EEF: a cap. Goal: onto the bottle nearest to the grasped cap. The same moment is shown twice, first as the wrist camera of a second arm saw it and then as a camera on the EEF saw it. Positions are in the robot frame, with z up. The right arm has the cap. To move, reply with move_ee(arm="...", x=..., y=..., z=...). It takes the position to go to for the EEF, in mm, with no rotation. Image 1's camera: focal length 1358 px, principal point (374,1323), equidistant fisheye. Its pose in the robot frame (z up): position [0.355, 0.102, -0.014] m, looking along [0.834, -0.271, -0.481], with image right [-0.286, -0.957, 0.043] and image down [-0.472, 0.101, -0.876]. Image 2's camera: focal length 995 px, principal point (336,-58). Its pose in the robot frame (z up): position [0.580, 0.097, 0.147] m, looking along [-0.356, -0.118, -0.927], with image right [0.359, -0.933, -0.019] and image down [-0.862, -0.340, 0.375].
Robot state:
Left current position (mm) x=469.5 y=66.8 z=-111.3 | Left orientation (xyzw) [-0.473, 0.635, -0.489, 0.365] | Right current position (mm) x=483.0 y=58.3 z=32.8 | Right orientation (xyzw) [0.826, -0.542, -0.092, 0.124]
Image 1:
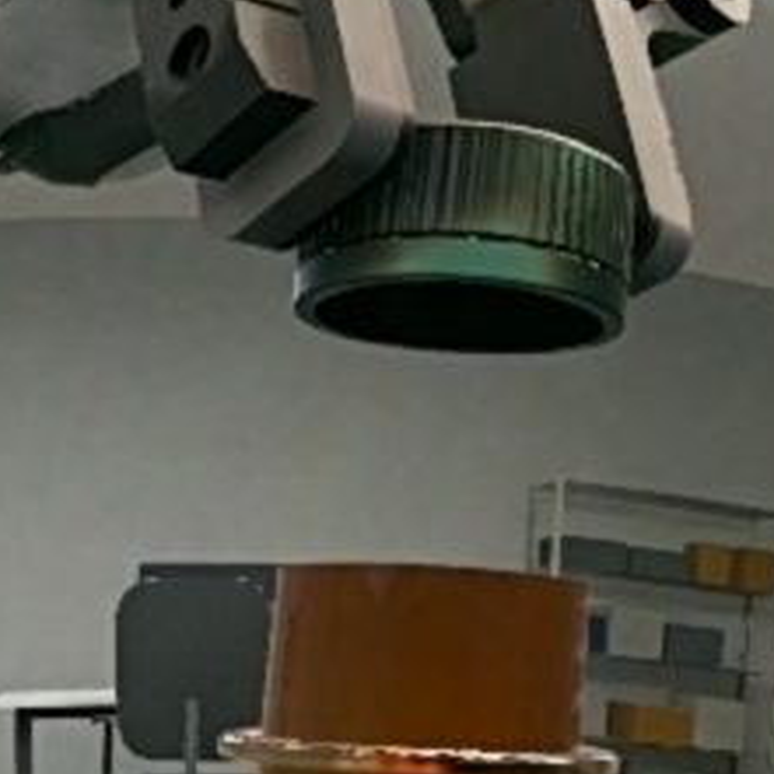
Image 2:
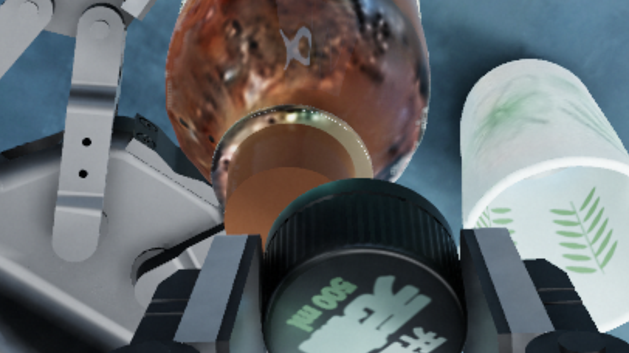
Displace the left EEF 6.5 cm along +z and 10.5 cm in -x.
move_ee(arm="left", x=364.5, y=66.8, z=-46.3)
